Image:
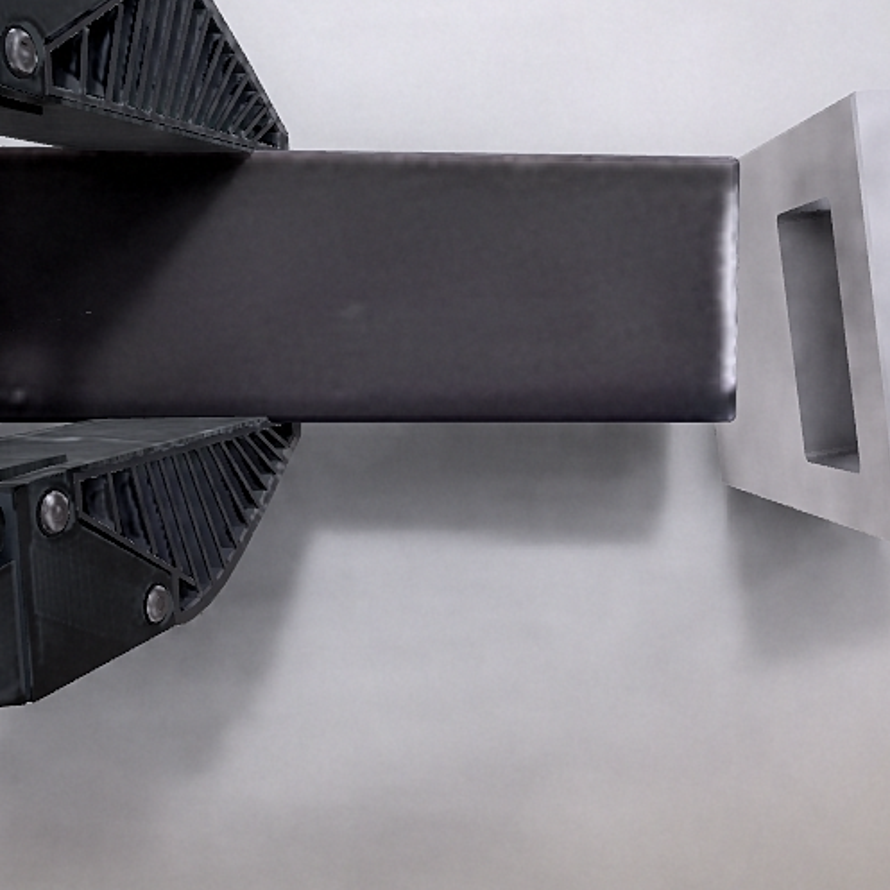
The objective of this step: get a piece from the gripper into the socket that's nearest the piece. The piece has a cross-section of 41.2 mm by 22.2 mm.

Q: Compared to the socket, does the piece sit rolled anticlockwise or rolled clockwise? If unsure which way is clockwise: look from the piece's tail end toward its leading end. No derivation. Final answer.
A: clockwise
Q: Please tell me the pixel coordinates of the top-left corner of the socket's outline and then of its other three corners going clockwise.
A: (775, 215), (829, 195), (861, 474), (805, 461)
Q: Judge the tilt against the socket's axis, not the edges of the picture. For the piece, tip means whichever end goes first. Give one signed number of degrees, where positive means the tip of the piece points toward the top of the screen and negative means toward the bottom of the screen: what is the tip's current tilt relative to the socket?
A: -7.7
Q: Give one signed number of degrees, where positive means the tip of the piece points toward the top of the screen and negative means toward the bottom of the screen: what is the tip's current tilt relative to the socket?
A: -7.7
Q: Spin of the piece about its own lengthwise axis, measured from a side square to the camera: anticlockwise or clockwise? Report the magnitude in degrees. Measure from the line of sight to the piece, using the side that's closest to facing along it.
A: 1.4 degrees clockwise
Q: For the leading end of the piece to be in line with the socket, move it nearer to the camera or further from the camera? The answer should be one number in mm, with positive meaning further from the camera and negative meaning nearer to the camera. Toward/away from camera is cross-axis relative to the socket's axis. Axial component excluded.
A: -4.2
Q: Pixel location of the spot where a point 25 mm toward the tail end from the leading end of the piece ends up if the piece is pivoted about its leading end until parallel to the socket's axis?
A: (582, 308)
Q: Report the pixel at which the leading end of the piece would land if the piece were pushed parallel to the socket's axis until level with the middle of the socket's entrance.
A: (800, 281)
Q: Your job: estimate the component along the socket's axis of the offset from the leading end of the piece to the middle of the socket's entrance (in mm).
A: 12.1
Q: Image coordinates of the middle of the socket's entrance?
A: (816, 338)
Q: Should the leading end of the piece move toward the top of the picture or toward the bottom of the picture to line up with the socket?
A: down
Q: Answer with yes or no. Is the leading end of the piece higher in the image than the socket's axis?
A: yes
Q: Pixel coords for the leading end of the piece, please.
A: (731, 290)
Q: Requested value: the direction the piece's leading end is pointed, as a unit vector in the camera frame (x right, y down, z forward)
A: [1.00, 0.00, 0.06]
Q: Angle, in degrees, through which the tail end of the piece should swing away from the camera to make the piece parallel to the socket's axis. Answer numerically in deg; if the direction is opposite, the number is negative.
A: -11.5
